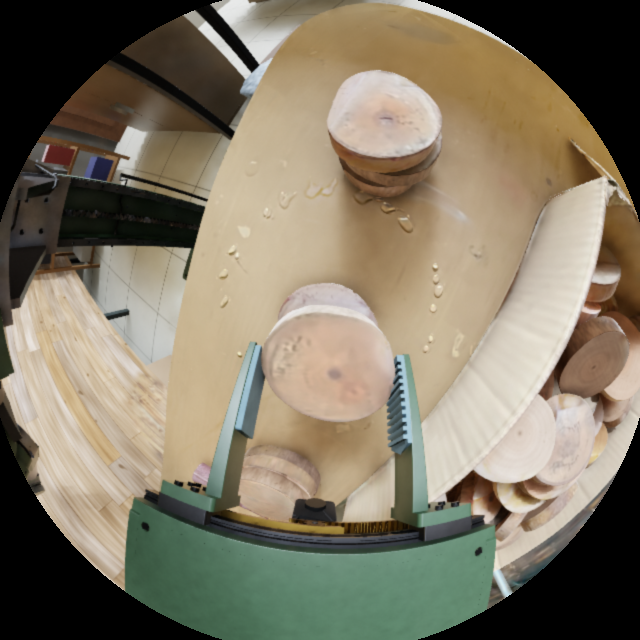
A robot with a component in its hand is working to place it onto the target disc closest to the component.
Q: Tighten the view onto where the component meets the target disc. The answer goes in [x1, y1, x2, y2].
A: [220, 230, 460, 470]
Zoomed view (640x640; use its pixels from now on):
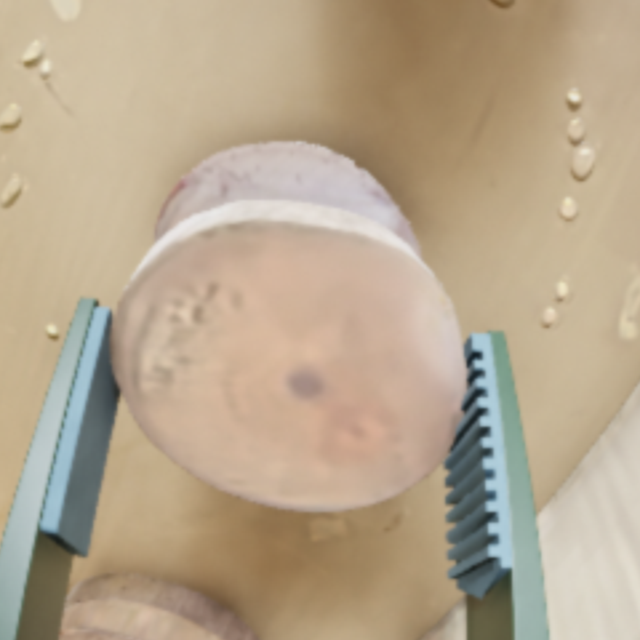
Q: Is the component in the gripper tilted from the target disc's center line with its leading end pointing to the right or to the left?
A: left
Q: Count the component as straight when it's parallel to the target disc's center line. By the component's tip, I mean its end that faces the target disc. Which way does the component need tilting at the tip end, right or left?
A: Right
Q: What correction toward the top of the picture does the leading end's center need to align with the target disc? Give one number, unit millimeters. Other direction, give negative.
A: 10
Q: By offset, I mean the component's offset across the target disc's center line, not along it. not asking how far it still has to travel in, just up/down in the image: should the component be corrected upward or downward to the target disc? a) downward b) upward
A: b
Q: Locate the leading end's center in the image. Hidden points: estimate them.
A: (287, 347)
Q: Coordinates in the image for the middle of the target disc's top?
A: (281, 278)
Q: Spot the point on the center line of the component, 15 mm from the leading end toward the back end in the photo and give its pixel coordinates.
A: (284, 376)
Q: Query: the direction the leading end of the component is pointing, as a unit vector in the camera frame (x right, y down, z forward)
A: [0.07, -0.21, 0.97]
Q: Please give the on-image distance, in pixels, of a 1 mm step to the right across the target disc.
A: 3.9
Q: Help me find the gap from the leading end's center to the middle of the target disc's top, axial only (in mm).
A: 21 mm
